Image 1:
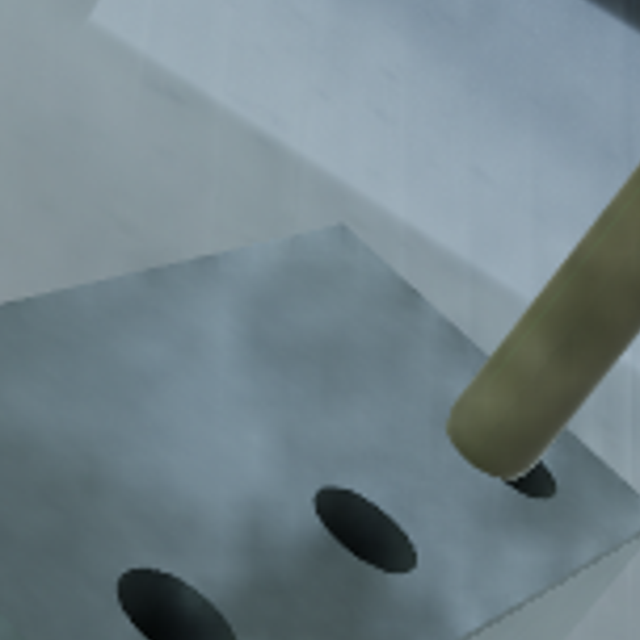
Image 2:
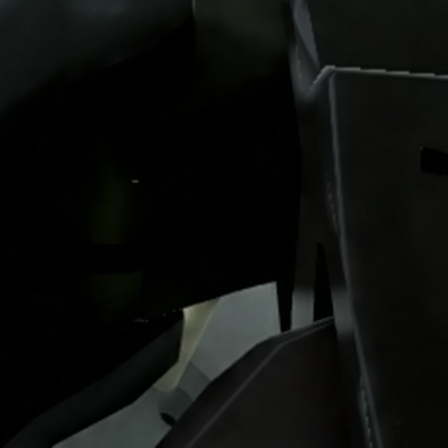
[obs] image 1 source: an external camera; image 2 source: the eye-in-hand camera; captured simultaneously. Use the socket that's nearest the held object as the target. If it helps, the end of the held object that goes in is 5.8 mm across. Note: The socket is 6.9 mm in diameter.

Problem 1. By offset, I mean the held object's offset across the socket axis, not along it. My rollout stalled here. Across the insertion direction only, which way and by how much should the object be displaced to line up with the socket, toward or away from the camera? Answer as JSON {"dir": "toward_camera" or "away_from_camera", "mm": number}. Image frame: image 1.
{"dir": "toward_camera", "mm": 4}
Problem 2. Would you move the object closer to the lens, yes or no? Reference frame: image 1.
Yes
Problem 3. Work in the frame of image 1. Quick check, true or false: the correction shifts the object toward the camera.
True
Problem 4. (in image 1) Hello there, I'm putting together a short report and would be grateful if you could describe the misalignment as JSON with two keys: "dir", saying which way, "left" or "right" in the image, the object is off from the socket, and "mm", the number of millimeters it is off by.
{"dir": "right", "mm": 2}
